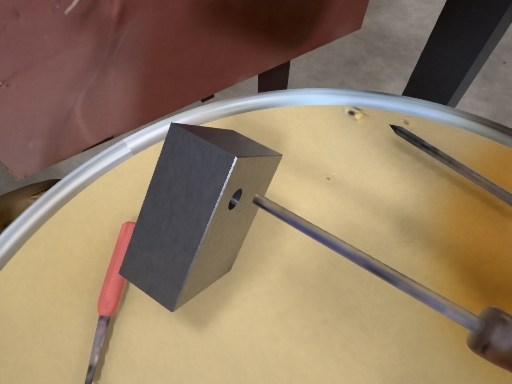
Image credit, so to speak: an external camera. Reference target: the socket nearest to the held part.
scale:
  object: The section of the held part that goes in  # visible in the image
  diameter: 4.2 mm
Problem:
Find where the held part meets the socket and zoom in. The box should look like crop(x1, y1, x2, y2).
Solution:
crop(220, 130, 330, 240)
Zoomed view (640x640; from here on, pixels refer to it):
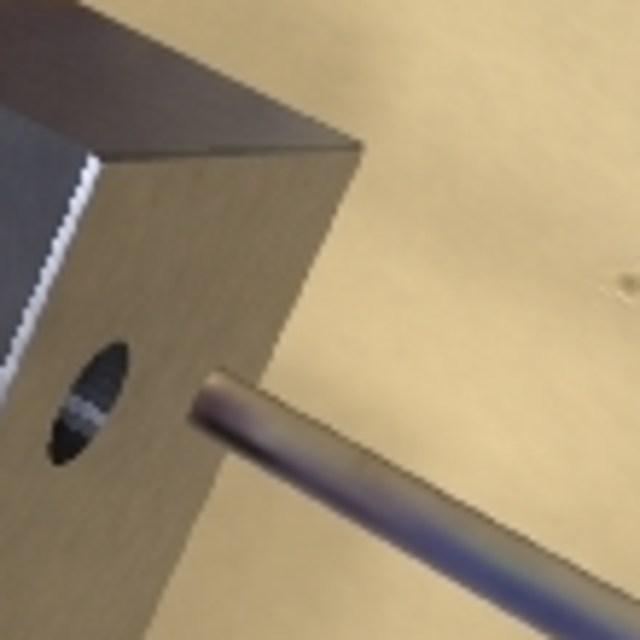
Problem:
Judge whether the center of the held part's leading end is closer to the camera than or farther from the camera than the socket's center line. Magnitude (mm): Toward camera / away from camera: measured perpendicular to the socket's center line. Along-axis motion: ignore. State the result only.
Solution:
3.0 mm closer
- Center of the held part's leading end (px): [206, 397]
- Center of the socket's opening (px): [89, 403]
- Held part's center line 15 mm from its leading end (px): [427, 524]
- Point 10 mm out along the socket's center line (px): [227, 481]
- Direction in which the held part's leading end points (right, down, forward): [-0.83, -0.47, 0.29]
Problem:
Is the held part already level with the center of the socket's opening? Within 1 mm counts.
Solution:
No
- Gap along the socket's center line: 7.2 mm
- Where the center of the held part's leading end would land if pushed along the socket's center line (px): [105, 341]
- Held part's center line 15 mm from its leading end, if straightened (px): [428, 521]
